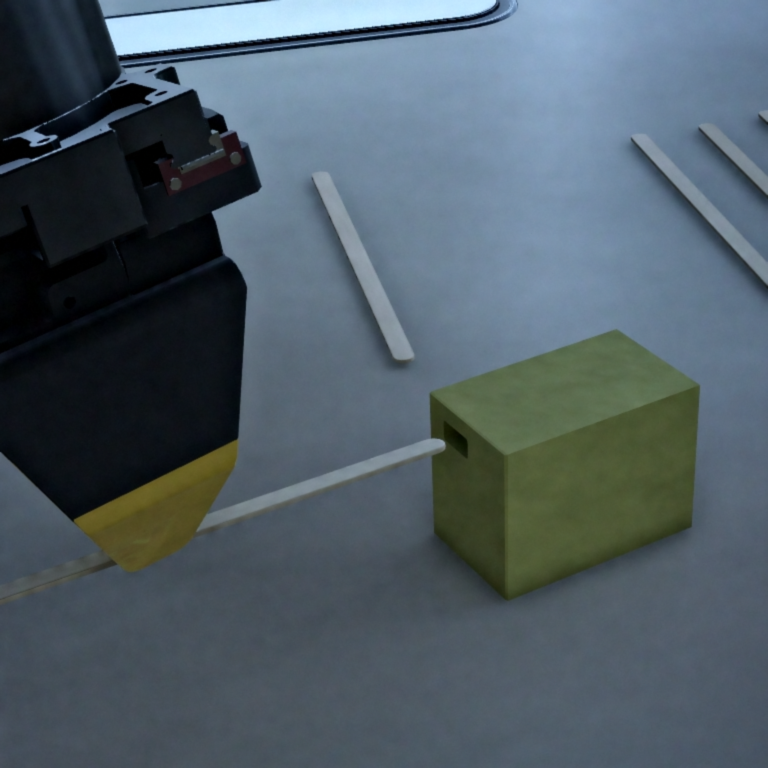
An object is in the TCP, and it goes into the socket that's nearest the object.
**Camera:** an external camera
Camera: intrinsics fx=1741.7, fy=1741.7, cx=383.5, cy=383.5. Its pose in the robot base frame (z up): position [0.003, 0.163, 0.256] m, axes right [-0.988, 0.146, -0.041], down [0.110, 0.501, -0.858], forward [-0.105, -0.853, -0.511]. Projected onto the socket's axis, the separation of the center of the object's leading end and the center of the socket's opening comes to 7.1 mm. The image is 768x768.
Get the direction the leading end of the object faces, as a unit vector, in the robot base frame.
[-0.93, -0.36, 0.00]
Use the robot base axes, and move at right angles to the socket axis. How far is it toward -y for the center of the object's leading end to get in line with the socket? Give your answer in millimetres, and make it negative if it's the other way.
5.7
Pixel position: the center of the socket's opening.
(455,439)
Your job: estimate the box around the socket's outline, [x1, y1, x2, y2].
[443, 419, 467, 459]
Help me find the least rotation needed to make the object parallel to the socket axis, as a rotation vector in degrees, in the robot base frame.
[0, 0, 0]
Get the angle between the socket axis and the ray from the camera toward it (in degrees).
64
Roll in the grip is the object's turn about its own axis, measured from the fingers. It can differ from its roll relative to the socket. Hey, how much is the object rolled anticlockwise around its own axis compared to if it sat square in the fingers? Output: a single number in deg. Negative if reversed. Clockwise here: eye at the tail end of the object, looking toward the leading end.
-2
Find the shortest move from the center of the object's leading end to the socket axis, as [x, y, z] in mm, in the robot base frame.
[2.3, -5.7, -5.0]
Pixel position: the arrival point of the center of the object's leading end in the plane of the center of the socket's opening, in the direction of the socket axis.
(469,433)
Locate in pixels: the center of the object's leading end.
(443,442)
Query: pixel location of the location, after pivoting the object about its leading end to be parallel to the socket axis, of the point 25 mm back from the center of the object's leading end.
(347,476)
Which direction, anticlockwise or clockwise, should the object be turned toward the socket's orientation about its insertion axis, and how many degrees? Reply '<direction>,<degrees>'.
clockwise,9
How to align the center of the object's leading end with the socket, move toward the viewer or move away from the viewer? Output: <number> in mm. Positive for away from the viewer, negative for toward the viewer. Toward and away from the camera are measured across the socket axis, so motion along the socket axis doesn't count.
7.9
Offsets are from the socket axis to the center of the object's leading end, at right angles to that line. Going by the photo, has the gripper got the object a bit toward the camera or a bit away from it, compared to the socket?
A bit toward the camera, 7.9 mm.
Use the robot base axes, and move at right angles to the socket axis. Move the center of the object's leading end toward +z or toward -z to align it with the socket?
-z
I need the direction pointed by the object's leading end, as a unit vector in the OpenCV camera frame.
[0.87, -0.28, 0.41]
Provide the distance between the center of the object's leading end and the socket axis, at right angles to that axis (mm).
7.9
